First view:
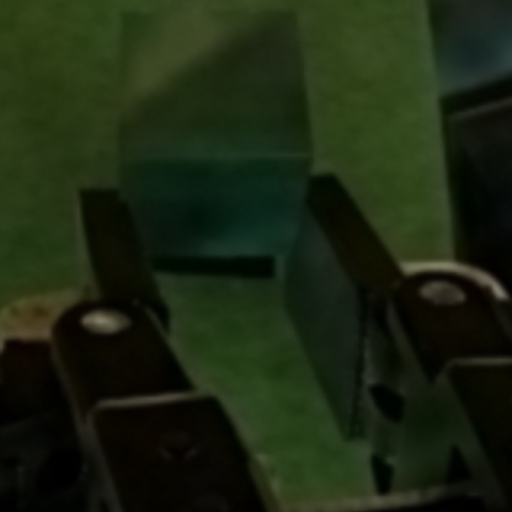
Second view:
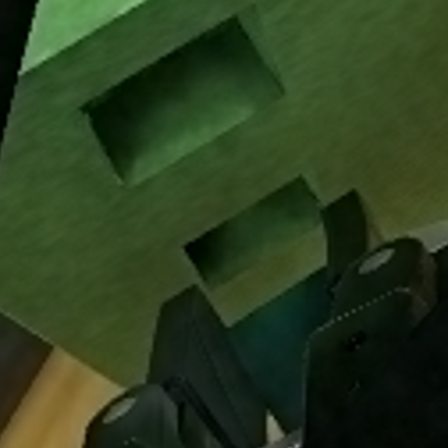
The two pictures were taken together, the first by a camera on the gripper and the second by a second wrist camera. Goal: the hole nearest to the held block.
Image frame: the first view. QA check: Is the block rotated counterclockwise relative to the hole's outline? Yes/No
Yes
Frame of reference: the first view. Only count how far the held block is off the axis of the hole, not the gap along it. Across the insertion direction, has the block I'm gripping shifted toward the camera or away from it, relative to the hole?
It has shifted toward the camera.
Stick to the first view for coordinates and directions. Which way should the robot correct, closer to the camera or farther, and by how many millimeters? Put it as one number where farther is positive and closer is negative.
+8.6 mm
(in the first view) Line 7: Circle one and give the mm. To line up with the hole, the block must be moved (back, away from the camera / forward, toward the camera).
Back, away from the camera, 8.6 mm
